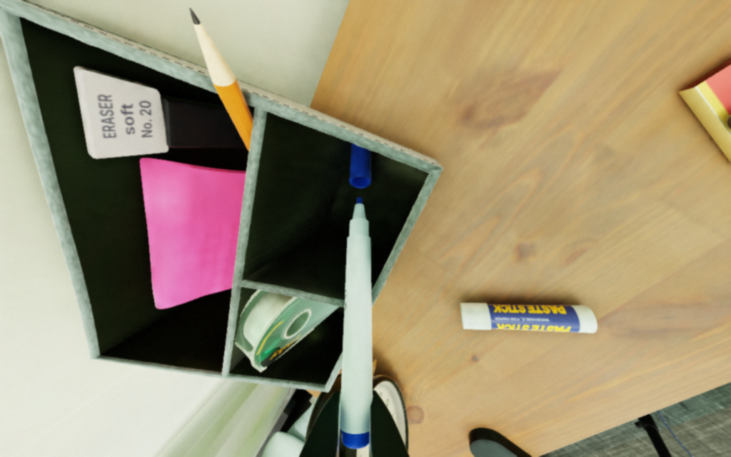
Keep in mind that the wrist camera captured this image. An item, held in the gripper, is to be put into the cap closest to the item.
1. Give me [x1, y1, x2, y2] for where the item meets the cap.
[310, 150, 410, 250]
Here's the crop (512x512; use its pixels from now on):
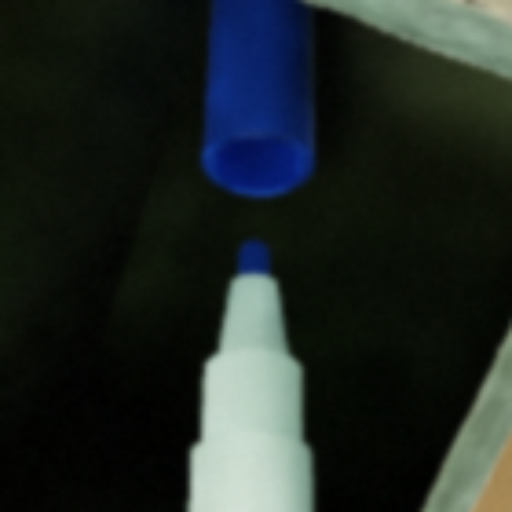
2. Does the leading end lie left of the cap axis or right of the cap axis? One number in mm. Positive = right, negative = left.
-0.3
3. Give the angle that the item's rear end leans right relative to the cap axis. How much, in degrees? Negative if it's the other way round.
0
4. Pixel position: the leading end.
(254, 245)
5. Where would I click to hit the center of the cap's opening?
(258, 165)
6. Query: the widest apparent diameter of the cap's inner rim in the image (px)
90
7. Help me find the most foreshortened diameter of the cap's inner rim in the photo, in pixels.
52
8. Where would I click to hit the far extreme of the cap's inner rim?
(258, 190)
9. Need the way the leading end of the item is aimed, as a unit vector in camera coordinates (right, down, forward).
[0.00, -0.91, 0.40]
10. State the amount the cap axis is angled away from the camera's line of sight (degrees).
56
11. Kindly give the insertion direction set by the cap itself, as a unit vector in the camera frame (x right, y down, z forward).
[0.01, -0.92, 0.38]
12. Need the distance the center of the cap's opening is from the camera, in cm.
15.6 cm
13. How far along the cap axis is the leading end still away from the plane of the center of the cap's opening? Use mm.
12.5 mm
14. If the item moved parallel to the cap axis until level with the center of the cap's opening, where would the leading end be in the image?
(256, 164)
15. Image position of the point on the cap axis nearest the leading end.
(256, 246)
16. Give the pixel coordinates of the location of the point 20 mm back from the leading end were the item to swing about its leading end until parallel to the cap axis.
(251, 386)
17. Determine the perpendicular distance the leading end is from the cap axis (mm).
0.4
